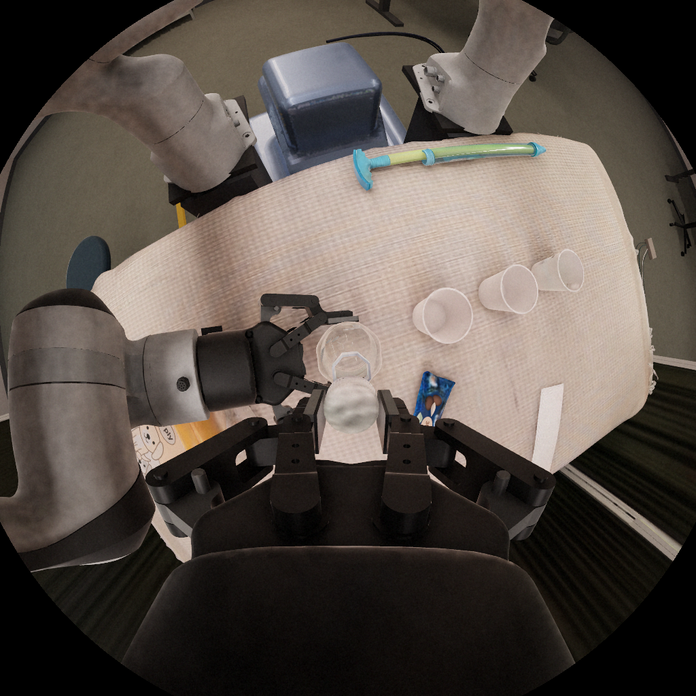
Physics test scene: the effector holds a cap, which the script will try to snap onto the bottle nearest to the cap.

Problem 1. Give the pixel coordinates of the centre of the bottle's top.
(351, 372)
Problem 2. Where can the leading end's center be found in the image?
(351, 399)
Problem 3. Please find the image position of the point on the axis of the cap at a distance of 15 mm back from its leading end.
(351, 409)
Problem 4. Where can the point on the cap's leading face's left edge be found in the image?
(325, 399)
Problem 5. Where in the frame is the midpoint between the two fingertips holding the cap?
(351, 409)
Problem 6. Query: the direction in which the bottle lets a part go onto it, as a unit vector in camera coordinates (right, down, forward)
[-0.01, -0.09, 1.00]
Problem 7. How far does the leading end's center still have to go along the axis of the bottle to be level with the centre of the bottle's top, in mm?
Hard to tell when looking along the axis: about 0 to 14 mm. A look from the side would settle it.
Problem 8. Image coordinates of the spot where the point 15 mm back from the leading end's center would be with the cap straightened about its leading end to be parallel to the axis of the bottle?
(351, 407)
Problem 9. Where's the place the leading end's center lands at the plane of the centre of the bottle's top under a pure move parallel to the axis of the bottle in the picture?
(351, 395)
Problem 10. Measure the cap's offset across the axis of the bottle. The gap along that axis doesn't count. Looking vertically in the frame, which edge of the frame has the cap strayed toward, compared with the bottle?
The bottom edge
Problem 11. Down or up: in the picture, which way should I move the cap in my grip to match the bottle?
up
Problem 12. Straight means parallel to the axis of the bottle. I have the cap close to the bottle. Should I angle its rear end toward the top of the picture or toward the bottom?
Top
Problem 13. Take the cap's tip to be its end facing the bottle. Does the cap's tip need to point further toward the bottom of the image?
Yes
